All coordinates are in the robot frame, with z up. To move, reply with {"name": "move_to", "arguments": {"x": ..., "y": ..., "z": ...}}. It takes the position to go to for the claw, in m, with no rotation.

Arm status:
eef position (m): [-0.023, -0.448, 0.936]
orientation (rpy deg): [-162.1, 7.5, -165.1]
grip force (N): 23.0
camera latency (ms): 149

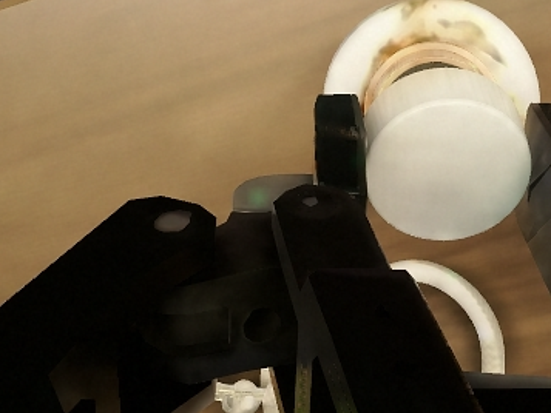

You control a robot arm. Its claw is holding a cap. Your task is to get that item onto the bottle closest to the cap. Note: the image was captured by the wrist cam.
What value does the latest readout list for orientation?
[-162.1, 7.5, -165.1]

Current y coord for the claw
-0.448

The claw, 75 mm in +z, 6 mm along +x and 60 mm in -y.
{"name": "move_to", "arguments": {"x": -0.017, "y": -0.508, "z": 1.011}}
